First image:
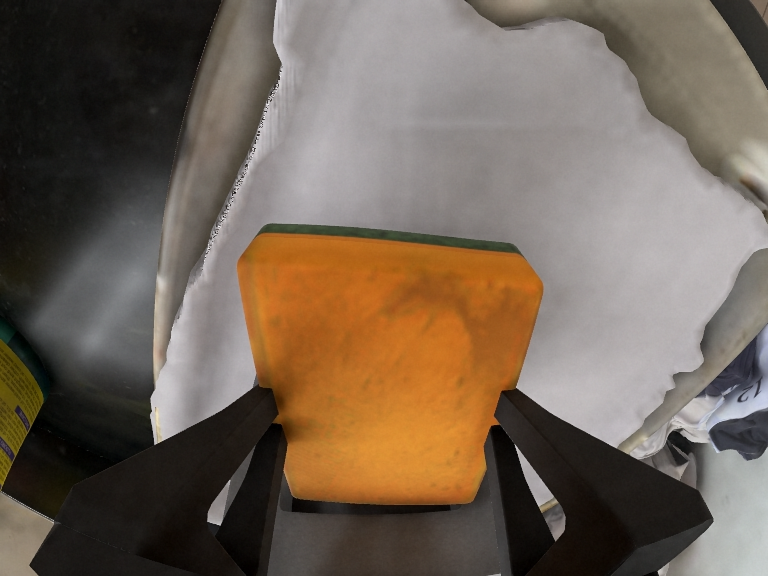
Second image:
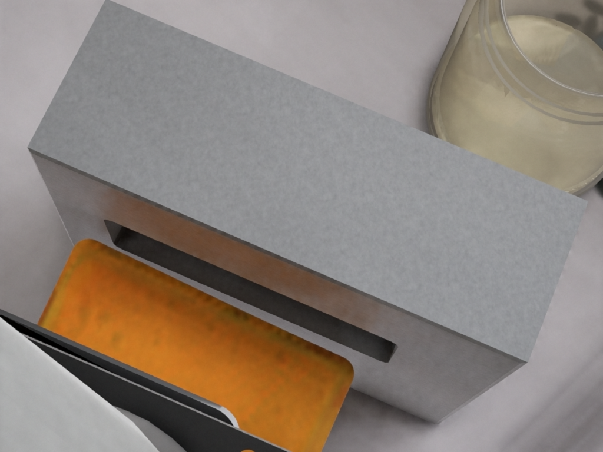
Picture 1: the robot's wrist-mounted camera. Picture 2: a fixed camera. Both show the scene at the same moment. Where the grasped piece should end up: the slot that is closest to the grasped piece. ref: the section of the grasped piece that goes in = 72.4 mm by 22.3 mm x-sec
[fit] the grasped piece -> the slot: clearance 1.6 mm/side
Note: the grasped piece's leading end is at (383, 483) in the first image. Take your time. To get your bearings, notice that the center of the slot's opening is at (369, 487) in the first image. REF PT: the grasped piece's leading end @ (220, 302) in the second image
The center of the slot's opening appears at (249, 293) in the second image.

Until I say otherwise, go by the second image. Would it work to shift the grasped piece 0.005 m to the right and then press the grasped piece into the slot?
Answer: Not yet. Tilt the grasped piece's tail end 6.2 deg toward the viewer, pivoting on its leading end. Turn it 2.4 deg anticlockwise, as seen from its tail end. Then make that move, and slide it straight in.
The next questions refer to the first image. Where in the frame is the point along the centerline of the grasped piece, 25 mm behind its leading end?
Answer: (385, 450)
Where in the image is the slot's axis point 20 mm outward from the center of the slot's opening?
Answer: (369, 466)
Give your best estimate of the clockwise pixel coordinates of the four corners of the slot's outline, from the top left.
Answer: (284, 458), (455, 457), (462, 509), (277, 510)
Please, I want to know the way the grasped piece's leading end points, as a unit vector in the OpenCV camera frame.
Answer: [-0.03, 0.86, 0.51]
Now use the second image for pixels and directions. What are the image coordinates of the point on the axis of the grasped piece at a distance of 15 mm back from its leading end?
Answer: (193, 358)
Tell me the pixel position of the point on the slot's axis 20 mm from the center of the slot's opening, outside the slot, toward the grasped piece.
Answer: (215, 368)
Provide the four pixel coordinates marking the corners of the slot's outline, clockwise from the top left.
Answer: (102, 216), (401, 345), (387, 364), (112, 245)
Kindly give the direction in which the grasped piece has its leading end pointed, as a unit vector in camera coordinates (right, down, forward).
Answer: [0.42, -0.89, 0.17]
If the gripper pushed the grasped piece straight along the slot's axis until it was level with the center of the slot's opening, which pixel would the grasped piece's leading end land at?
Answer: (229, 283)
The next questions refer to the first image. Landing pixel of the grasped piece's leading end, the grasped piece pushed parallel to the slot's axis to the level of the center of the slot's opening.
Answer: (382, 488)
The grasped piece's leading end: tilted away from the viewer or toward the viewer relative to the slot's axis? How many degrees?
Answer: 6.1 deg toward
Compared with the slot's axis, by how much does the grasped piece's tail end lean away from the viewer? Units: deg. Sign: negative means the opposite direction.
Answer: 6.1
